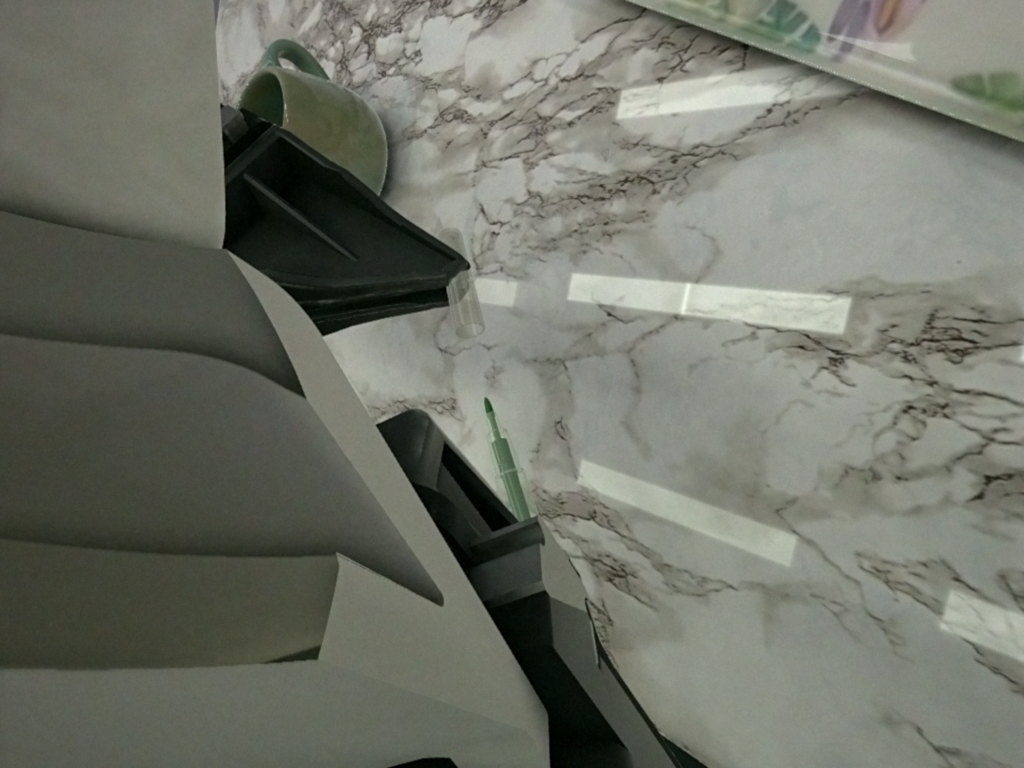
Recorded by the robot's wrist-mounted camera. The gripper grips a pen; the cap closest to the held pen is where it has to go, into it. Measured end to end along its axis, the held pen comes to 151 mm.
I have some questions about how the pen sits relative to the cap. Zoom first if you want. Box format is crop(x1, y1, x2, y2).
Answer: crop(360, 300, 560, 500)
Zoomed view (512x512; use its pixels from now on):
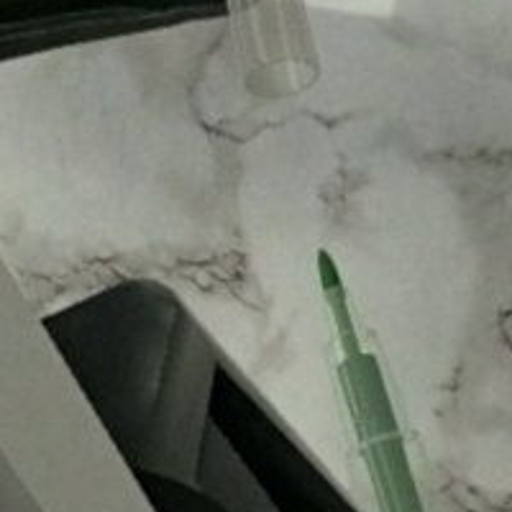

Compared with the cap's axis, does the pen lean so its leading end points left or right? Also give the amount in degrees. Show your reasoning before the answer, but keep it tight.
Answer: Leading end at (320, 248)
30 mm back along its center line: (388, 467)
If it were straight, that would be at (370, 472)
The difference has a component of 18.6 px right
At about 8.29 px/mm, that's 18.6 / 8.29 = 2.2 mm
Its back end leans asin(2.2 / 30) = 4° that way, so its leading end points left
Answer: 4° left

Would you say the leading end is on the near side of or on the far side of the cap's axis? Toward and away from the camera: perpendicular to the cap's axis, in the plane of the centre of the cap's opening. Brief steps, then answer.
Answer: Leading end at (320, 248), cap at (282, 78)
Gap along the axis ≈ 22.1 mm
Pushed straight in, it lands at (288, 101)
Its miss has a component of 23.8 px to the far side
Scale that way ≈ 3.67 px/mm
Offset = 23.8 / 3.67 = 6.5 mm
Answer: far side

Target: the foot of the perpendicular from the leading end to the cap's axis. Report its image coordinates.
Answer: (316, 229)
